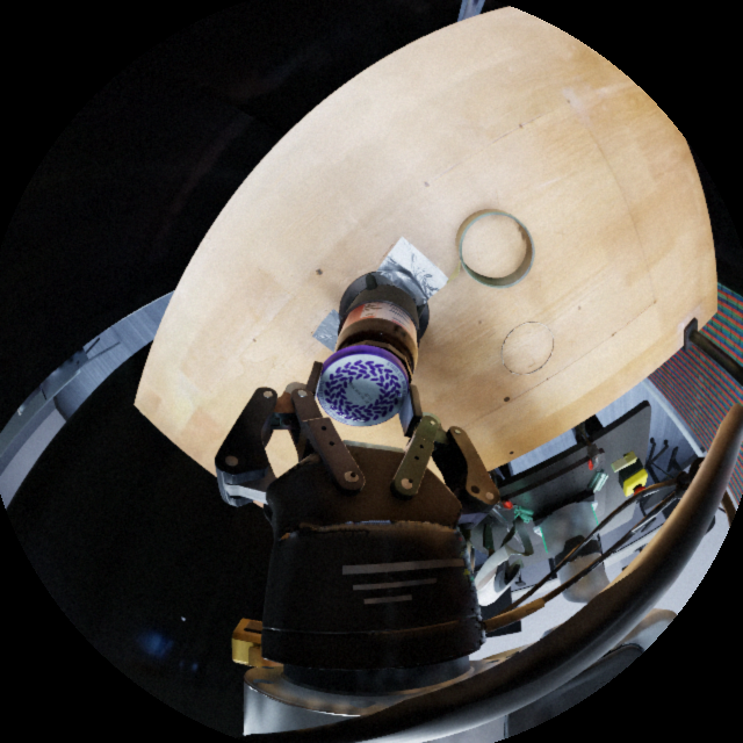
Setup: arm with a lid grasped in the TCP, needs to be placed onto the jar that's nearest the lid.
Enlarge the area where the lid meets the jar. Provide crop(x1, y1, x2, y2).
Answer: crop(300, 300, 470, 470)
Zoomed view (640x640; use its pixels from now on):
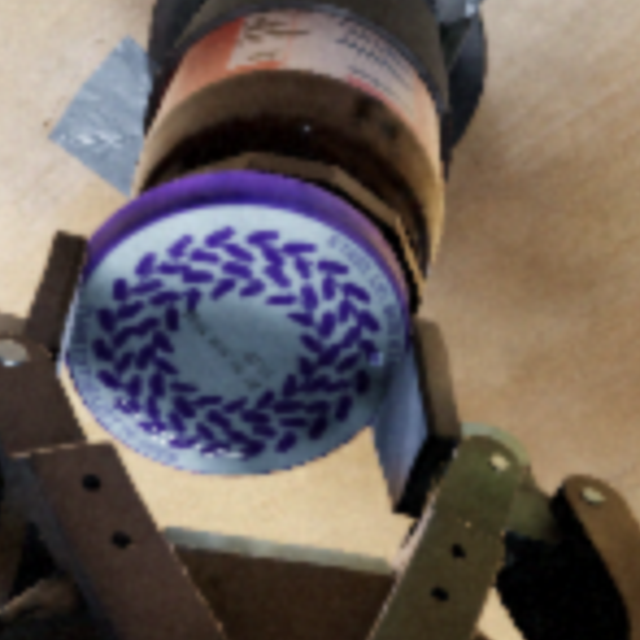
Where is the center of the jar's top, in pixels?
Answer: (269, 302)
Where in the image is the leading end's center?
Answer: (235, 324)
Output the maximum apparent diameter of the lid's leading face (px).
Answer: 345 px
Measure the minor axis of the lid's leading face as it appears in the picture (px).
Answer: 281 px
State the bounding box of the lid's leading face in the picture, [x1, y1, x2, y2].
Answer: [63, 169, 407, 451]
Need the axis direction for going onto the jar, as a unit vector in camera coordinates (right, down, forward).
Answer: [0.11, -0.55, 0.83]
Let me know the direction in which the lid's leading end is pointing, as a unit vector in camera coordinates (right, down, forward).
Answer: [-0.05, -0.54, 0.84]
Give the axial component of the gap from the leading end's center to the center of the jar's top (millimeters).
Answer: 8.0 mm
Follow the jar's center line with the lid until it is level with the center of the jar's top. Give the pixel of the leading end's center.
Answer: (241, 300)
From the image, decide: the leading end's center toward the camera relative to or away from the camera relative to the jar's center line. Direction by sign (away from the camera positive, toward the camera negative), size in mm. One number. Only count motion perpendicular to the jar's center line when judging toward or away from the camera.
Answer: 1.0
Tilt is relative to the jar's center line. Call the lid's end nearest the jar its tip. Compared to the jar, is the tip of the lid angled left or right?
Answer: Left.
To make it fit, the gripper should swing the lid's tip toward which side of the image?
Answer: Right
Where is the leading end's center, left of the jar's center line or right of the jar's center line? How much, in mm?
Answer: left, 5.5 mm
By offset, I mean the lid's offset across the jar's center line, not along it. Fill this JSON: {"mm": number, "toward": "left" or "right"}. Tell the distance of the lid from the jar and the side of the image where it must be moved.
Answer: {"mm": 5.5, "toward": "right"}
